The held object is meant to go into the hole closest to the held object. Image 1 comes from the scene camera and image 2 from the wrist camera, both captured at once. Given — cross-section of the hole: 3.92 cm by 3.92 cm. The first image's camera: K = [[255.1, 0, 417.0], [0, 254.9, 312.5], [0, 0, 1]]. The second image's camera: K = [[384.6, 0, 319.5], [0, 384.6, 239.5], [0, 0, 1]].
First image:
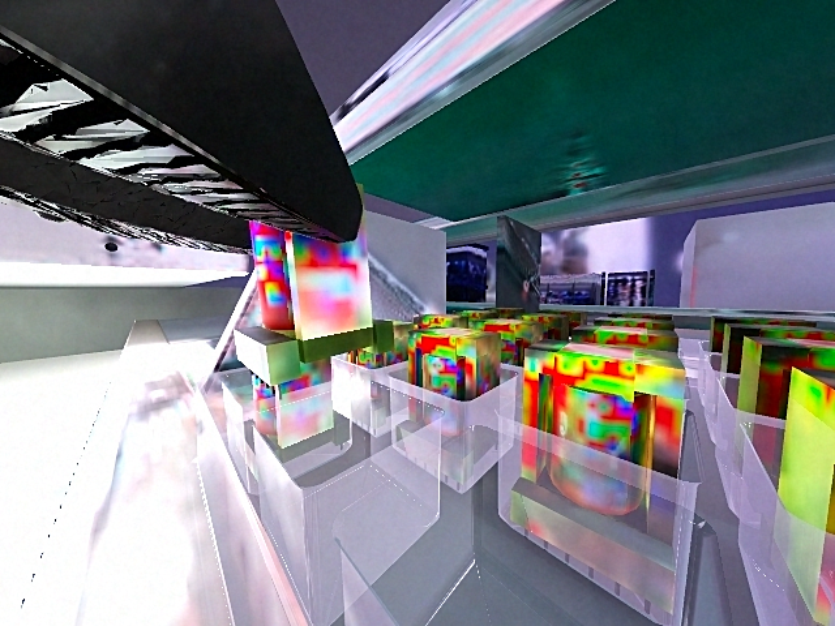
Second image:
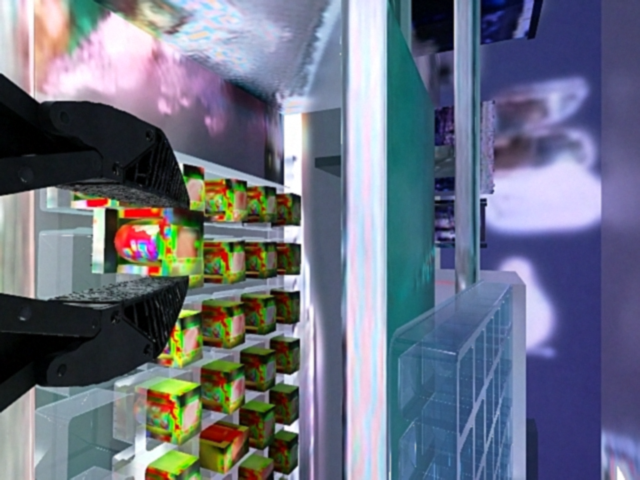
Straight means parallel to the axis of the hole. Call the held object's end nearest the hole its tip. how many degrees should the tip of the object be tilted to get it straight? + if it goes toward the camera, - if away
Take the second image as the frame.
+3.4°

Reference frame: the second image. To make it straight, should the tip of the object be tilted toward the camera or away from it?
The tip should be tilted 3.4° toward the camera.

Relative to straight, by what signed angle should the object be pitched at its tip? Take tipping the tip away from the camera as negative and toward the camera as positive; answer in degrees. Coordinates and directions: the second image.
+3.4°

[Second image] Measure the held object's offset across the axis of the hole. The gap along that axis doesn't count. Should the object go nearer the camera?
No

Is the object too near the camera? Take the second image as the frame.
Yes

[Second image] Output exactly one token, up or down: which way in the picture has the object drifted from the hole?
up

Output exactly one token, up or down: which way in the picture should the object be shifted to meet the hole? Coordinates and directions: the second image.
down
